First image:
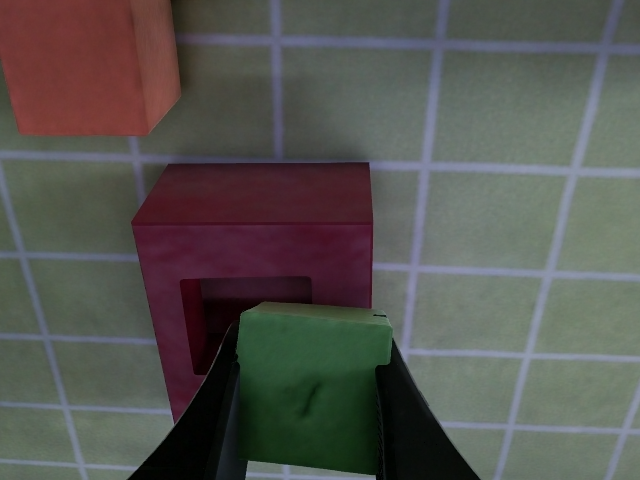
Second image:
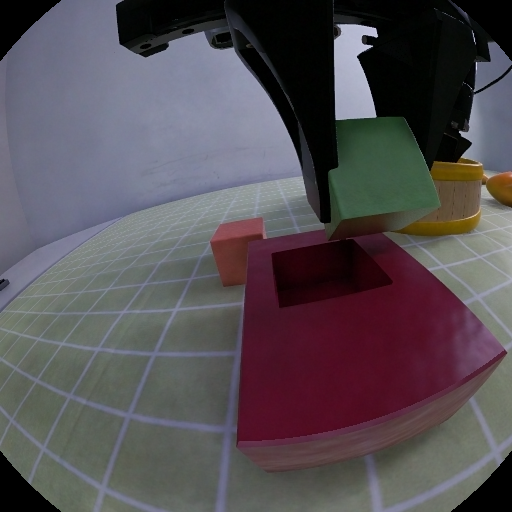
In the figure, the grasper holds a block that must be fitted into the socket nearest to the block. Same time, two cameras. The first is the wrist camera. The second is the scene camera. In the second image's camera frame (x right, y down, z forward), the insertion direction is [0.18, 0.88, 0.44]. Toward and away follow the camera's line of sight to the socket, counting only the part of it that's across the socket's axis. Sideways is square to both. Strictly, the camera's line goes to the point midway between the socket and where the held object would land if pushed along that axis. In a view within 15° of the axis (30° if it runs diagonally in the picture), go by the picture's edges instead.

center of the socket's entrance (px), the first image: (249, 328)
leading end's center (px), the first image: (316, 365)
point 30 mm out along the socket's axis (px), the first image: (232, 403)
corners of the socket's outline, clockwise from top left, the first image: (176, 276), (311, 276), (315, 376), (194, 375)
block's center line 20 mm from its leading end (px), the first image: (313, 378)
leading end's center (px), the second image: (378, 225)
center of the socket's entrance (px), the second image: (324, 265)
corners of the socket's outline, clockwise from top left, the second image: (269, 252), (352, 238), (395, 283), (277, 308)
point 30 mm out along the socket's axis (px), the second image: (317, 183)
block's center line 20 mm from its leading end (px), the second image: (364, 174)
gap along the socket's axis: 13.4 mm
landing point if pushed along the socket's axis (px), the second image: (377, 259)
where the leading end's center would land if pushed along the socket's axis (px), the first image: (318, 335)
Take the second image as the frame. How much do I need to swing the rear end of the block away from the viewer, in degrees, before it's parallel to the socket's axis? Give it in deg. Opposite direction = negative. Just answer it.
-32
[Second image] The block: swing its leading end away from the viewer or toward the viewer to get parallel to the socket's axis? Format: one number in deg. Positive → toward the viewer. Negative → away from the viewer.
-32
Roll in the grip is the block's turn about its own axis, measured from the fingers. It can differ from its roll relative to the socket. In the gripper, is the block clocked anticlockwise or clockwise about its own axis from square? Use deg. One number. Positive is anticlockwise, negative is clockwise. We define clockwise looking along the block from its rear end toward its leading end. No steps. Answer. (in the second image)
-7
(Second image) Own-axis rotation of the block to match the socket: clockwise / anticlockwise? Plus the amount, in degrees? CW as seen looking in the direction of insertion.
anticlockwise, 6°
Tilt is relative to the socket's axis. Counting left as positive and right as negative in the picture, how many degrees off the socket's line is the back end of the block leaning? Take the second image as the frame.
12°
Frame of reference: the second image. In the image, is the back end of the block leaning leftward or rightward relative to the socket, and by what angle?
Leftward, 12°
